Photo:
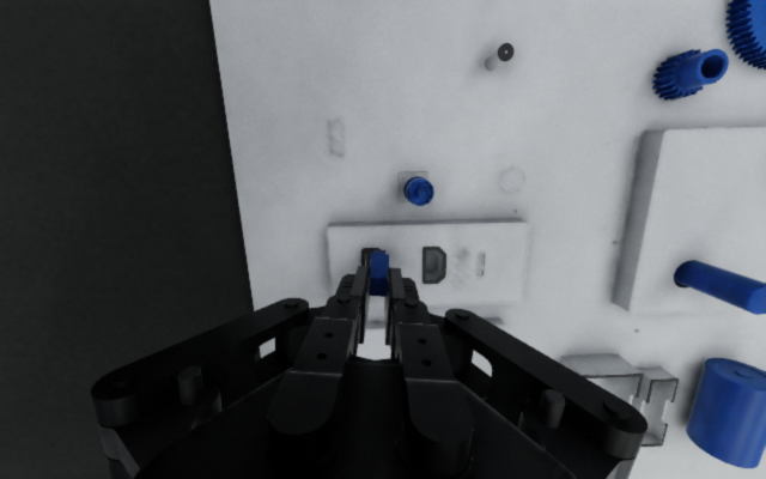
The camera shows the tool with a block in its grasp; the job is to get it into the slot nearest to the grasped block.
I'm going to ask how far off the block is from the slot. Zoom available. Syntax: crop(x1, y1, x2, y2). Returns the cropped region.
crop(310, 220, 430, 340)
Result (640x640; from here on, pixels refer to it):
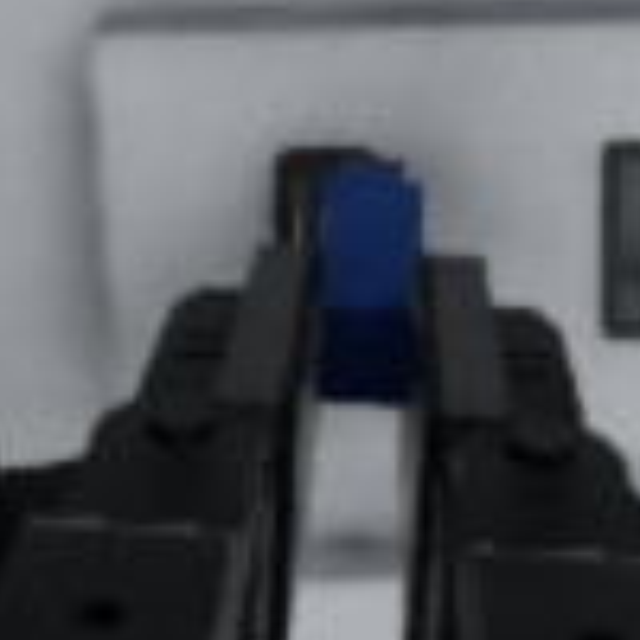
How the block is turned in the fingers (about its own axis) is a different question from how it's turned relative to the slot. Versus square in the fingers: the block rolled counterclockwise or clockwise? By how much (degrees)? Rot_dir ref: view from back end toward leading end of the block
Clockwise, 0.6°
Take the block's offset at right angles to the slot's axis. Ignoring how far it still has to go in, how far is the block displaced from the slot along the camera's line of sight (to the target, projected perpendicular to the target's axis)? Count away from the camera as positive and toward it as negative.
-4.1 mm
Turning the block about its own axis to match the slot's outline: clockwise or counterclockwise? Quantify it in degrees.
Counterclockwise, 5.8°
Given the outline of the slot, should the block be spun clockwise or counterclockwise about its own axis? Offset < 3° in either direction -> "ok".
Counterclockwise
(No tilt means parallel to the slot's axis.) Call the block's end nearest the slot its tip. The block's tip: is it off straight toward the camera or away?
Toward, by 5.1°.
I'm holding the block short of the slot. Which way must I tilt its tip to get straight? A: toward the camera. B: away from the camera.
B
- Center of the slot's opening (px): [329, 251]
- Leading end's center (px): [367, 235]
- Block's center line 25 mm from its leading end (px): [365, 346]
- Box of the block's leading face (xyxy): [330, 154, 404, 313]
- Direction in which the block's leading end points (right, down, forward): [-0.01, -0.33, 0.94]
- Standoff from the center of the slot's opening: 6.2 mm
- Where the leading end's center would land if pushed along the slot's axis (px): [366, 216]
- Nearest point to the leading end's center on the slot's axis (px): [328, 271]
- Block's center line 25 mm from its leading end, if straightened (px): [369, 324]
